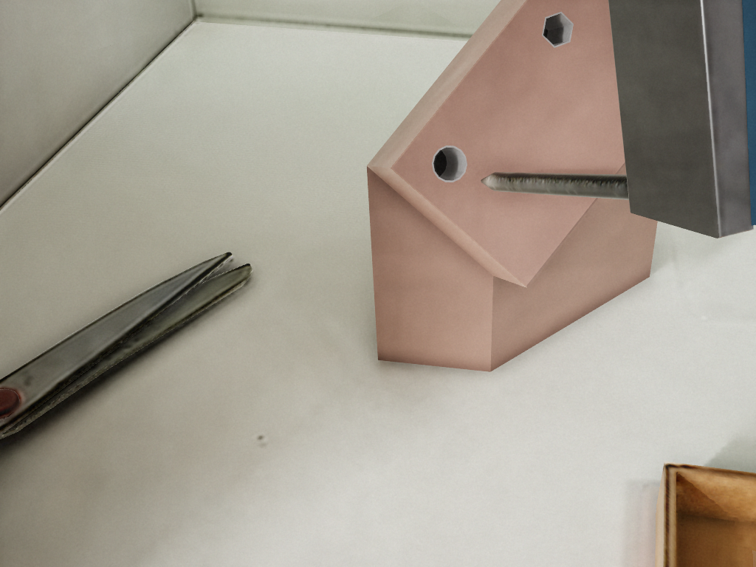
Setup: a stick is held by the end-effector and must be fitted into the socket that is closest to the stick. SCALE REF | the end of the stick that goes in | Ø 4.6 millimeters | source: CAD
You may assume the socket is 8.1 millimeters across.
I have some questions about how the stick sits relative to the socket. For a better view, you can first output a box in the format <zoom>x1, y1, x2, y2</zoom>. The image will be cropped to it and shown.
<zoom>410, 130, 540, 260</zoom>
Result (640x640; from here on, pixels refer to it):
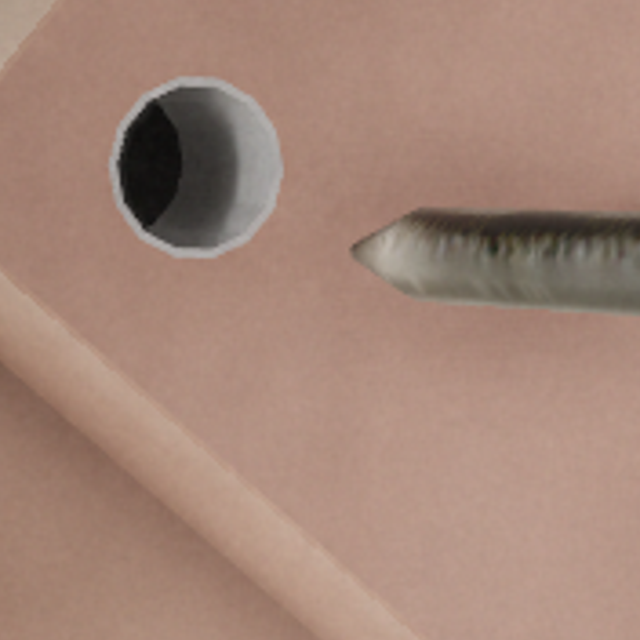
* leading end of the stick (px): (359, 251)
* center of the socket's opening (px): (196, 167)
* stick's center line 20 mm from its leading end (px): (534, 259)
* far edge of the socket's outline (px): (274, 175)
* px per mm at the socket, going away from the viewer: 19.5
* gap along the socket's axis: 2.5 mm
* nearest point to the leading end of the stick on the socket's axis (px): (212, 168)
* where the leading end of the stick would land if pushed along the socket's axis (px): (342, 249)
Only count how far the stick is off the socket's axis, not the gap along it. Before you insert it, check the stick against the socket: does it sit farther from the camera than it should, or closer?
Farther
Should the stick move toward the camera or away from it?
toward
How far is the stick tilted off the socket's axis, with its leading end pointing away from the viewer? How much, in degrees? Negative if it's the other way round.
-3
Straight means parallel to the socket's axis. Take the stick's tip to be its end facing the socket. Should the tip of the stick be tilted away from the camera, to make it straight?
Yes
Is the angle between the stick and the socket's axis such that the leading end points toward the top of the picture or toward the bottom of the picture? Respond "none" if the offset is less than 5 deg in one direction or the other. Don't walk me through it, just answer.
none
